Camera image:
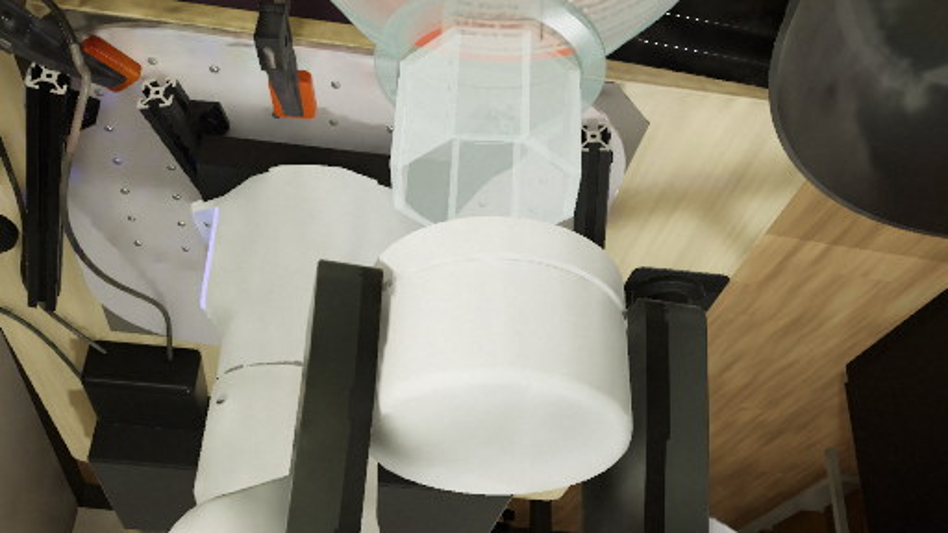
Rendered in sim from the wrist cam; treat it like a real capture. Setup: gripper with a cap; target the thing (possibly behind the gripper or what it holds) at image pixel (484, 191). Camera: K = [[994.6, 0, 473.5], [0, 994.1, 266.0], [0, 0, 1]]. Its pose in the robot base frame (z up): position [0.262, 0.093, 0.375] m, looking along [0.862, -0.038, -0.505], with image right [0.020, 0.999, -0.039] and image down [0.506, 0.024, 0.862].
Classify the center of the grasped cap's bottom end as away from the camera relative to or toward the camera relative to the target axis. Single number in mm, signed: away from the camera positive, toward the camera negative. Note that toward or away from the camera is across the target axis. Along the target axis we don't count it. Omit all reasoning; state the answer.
+0.1

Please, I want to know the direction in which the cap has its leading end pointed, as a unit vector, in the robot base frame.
[0.09, -0.01, -1.00]

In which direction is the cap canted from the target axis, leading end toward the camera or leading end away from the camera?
Away

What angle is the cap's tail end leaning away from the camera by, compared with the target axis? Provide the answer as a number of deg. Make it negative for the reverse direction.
-5

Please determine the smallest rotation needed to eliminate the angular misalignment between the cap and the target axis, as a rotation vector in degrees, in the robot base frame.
[1, 5, 0]

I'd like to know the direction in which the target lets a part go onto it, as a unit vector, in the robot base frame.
[0.00, 0.00, -1.00]
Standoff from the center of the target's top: 14.9 mm
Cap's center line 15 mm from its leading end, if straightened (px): [491, 407]
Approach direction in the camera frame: [0.04, -0.86, 0.51]
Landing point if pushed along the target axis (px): [498, 192]

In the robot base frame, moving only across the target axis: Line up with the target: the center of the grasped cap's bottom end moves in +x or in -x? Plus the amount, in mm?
0.1 mm -x
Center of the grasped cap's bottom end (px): [495, 292]

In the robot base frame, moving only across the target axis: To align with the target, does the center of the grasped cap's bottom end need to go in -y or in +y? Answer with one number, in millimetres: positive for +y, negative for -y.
-1.8
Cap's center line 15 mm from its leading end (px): [492, 402]
